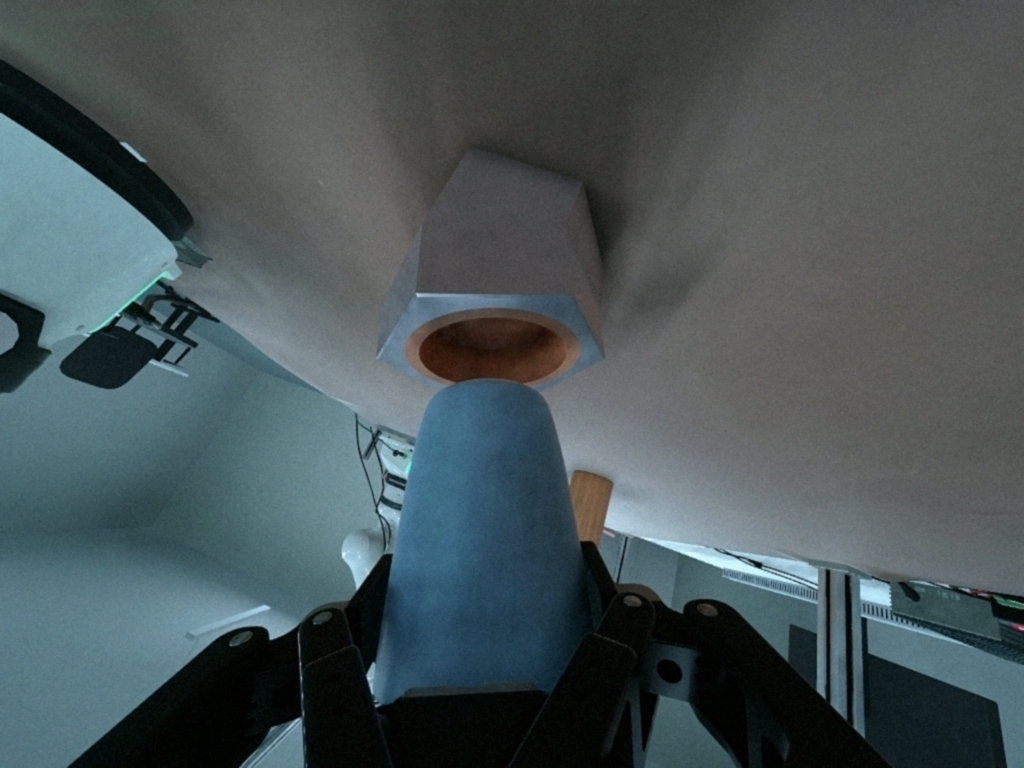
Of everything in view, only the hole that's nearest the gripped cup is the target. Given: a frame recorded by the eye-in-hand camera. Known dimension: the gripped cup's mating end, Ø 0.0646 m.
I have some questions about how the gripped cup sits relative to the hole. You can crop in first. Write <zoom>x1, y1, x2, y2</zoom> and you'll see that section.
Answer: <zoom>270, 228, 810, 768</zoom>
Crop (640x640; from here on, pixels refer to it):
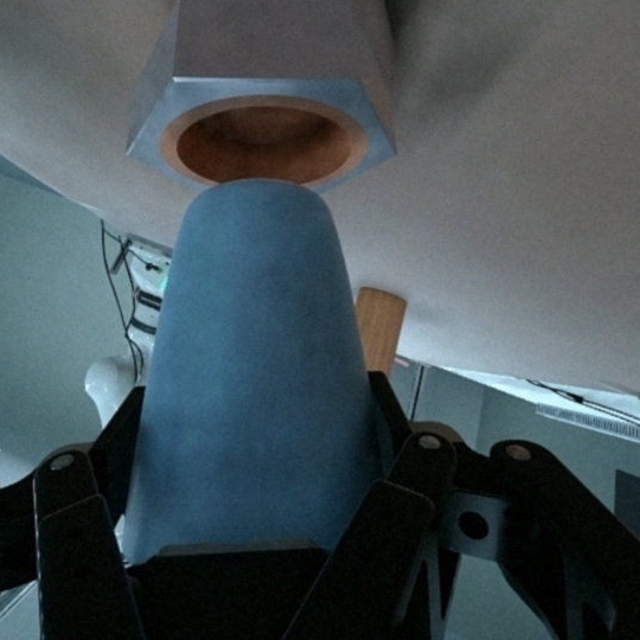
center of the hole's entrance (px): [265, 155]
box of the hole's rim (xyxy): [176, 106, 351, 188]
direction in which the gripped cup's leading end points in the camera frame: [-0.03, -0.92, 0.39]
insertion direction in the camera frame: [-0.04, -0.92, 0.39]
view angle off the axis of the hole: 63°
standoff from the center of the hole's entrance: 11.5 mm
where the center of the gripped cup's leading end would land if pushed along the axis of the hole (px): [258, 174]
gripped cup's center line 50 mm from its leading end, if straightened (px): [259, 328]
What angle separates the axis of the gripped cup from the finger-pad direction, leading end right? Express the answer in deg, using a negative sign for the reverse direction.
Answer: 1
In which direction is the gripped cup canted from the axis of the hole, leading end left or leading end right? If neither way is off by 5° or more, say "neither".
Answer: neither
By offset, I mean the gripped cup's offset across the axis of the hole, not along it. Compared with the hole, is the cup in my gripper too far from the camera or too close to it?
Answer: It's too far from the camera.
